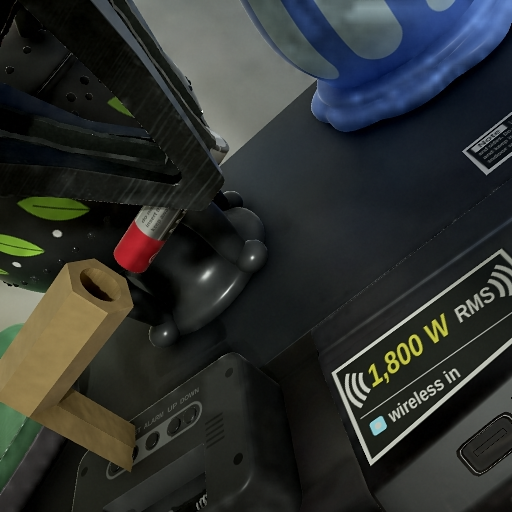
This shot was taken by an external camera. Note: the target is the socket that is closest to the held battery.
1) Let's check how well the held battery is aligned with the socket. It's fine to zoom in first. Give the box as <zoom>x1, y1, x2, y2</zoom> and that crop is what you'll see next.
<zoom>30, 180, 220, 370</zoom>
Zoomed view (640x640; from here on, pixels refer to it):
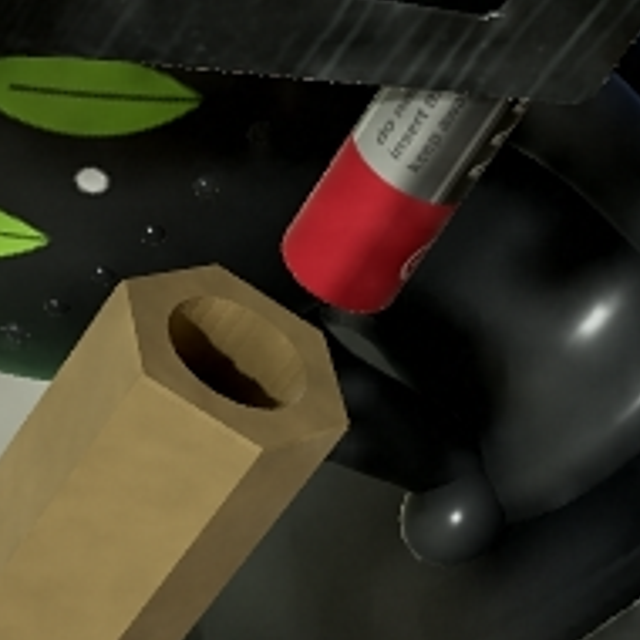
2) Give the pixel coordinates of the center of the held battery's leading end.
[328, 283]
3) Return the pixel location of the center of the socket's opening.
[238, 352]
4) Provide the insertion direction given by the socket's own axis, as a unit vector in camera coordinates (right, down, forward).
[-0.60, 0.69, 0.40]
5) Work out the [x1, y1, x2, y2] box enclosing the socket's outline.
[167, 296, 306, 409]
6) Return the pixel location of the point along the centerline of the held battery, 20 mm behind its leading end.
[450, 103]
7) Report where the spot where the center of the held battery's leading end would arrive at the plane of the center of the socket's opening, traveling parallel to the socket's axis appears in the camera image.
[231, 413]
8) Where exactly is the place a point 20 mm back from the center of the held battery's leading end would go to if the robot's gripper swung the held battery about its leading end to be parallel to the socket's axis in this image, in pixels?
[458, 108]
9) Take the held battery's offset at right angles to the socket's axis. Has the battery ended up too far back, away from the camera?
No
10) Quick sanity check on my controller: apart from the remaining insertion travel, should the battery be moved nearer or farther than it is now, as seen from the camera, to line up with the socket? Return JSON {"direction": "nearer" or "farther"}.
{"direction": "farther"}
